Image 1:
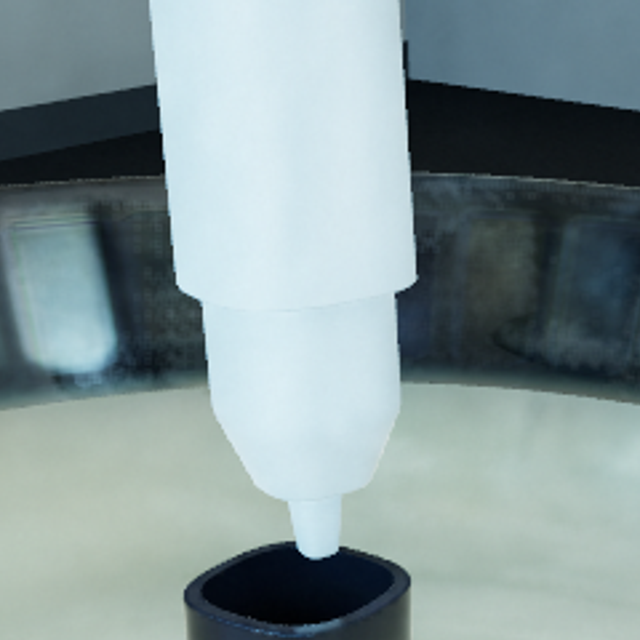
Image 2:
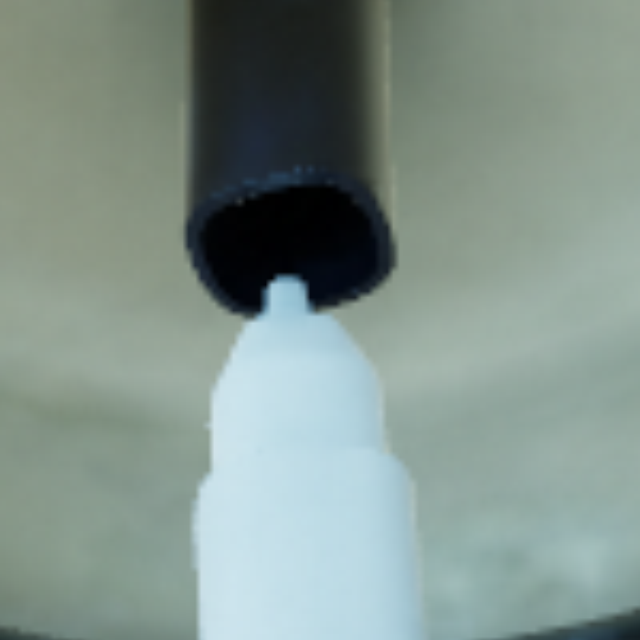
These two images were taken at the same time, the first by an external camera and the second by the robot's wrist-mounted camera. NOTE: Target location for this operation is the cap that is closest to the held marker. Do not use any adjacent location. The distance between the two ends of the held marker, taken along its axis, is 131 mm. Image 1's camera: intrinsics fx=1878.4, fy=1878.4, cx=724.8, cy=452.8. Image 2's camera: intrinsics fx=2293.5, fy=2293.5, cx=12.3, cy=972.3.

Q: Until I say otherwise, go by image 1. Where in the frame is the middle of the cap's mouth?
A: (298, 585)

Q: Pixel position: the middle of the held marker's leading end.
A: (319, 556)

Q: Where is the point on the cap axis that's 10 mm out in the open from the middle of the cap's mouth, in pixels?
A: (294, 480)

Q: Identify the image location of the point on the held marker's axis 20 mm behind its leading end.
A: (302, 339)

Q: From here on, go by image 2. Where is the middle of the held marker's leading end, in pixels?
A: (285, 284)

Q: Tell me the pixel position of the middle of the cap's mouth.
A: (290, 248)

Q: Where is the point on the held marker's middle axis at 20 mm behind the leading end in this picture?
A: (298, 464)

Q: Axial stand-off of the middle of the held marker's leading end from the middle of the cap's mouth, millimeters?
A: 2.4 mm

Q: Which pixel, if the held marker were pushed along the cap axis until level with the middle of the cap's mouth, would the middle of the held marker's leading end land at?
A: (284, 263)

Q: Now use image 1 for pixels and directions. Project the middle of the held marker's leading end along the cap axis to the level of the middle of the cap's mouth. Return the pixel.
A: (320, 581)

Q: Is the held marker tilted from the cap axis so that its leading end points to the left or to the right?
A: Right

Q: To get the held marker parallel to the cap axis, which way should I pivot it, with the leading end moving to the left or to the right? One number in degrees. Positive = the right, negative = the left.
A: -2

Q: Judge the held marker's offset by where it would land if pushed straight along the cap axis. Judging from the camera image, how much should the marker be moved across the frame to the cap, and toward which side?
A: 1.9 mm toward the left

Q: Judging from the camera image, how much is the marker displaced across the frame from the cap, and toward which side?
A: 1.9 mm toward the right
